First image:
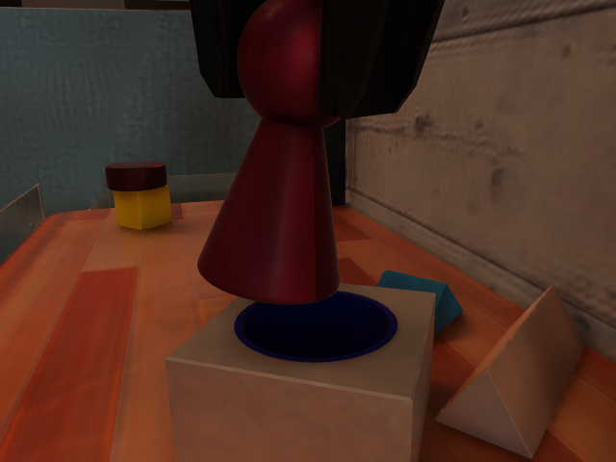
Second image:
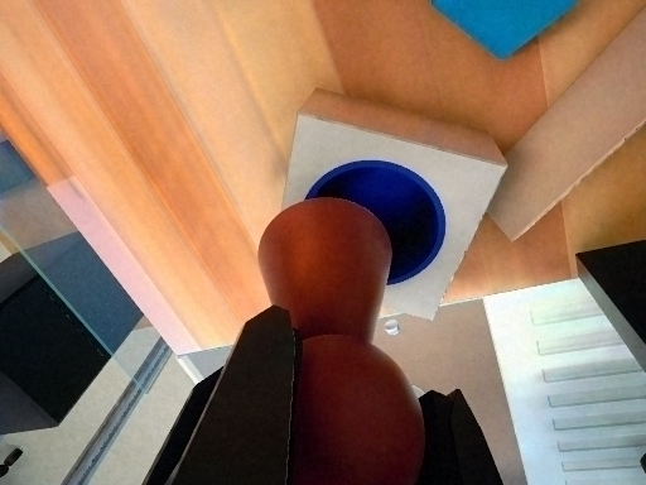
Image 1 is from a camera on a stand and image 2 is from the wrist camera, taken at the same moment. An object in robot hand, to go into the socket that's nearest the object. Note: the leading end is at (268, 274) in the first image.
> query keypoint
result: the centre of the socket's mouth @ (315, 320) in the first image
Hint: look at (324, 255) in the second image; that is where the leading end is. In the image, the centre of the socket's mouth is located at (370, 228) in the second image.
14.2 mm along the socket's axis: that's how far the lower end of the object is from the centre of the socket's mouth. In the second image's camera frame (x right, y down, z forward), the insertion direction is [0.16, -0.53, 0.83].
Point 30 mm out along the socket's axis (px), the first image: (314, 217)
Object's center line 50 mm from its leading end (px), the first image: (299, 87)
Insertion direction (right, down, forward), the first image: [0.02, 0.96, 0.27]
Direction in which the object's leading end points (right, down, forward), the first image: [-0.17, 0.95, 0.27]
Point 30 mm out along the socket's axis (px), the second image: (363, 287)
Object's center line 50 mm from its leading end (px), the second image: (333, 401)
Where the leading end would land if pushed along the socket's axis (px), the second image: (331, 231)
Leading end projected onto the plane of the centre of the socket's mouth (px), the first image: (270, 322)
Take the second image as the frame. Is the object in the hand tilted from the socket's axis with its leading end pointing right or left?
Left
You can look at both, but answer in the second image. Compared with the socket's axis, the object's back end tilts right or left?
Right
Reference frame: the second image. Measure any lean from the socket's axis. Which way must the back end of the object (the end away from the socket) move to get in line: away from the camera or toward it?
Away from the camera
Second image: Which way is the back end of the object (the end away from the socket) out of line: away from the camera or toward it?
Toward it
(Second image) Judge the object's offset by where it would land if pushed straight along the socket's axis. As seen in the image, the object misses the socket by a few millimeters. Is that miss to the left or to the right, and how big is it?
To the left, 12.1 mm
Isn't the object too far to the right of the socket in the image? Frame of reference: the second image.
No
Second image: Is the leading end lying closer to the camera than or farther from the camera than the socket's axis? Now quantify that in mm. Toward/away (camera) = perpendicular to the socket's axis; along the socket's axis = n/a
Farther, 3.8 mm
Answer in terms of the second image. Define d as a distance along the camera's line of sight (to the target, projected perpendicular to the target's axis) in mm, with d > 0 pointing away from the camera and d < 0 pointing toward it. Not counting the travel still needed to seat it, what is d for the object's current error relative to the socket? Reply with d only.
3.8
